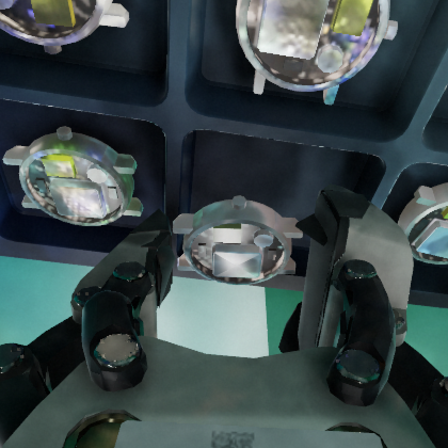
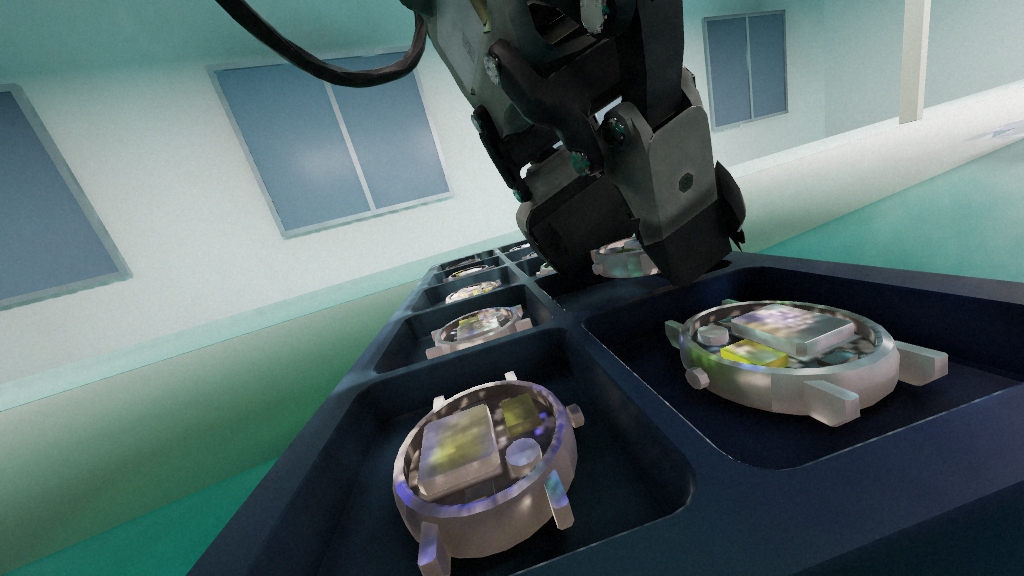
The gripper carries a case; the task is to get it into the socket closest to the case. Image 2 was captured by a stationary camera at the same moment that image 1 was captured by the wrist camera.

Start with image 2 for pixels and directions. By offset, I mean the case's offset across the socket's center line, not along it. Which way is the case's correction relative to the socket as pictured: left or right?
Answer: Left

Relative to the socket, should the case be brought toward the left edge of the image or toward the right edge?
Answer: It should be brought toward the left edge.

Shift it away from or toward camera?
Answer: Away
